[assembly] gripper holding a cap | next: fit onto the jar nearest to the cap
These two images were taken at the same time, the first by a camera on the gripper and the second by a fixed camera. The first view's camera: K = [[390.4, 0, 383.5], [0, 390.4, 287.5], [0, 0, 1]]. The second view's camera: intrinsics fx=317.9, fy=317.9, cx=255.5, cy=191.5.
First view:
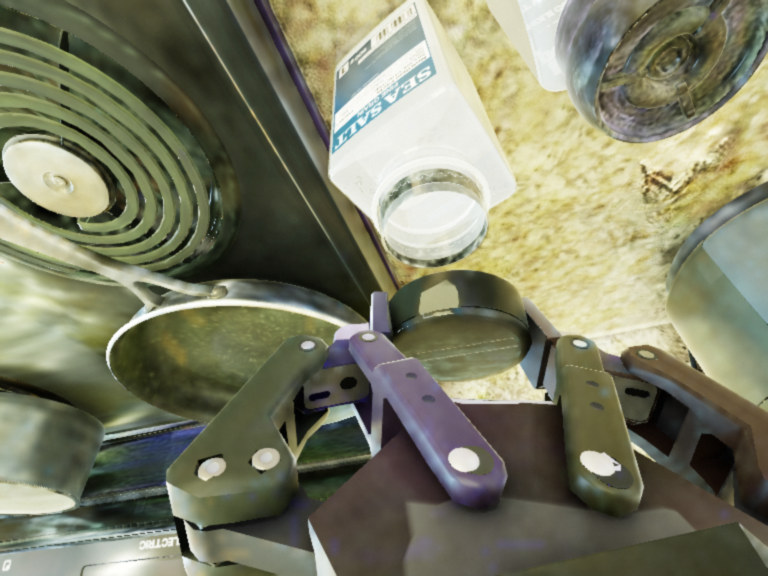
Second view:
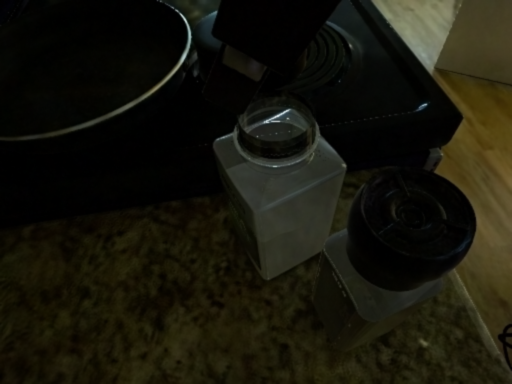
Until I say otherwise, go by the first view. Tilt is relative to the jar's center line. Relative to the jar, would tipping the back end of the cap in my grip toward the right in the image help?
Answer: Yes
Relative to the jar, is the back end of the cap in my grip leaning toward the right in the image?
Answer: No
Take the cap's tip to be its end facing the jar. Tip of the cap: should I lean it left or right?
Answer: Left.
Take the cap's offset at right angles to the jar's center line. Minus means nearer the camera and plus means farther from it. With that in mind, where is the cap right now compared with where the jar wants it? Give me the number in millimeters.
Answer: +11.4 mm
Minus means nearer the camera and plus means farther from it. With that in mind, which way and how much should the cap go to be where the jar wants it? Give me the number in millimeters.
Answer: -11.4 mm
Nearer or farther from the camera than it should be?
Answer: farther
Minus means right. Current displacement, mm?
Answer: -1.1 mm
